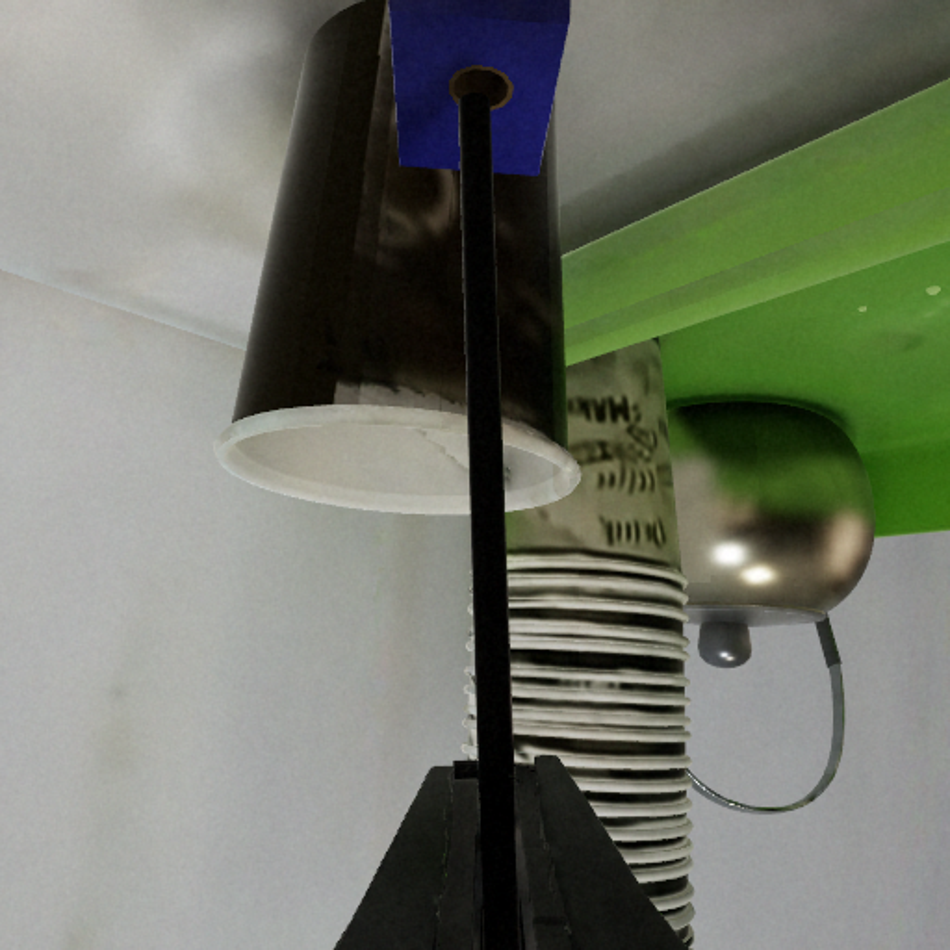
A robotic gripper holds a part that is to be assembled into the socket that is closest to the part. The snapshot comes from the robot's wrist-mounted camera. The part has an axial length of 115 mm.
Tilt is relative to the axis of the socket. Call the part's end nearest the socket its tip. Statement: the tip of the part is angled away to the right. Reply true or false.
false

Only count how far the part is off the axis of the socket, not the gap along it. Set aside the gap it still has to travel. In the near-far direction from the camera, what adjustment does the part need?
Move it farther from the camera.

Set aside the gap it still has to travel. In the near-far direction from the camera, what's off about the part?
It's too near the camera.

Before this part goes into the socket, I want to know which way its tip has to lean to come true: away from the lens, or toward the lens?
Away from the lens

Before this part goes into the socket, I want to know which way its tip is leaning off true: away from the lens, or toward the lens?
Toward the lens

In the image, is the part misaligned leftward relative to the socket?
Yes

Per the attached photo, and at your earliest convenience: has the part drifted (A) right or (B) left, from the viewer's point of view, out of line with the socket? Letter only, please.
B
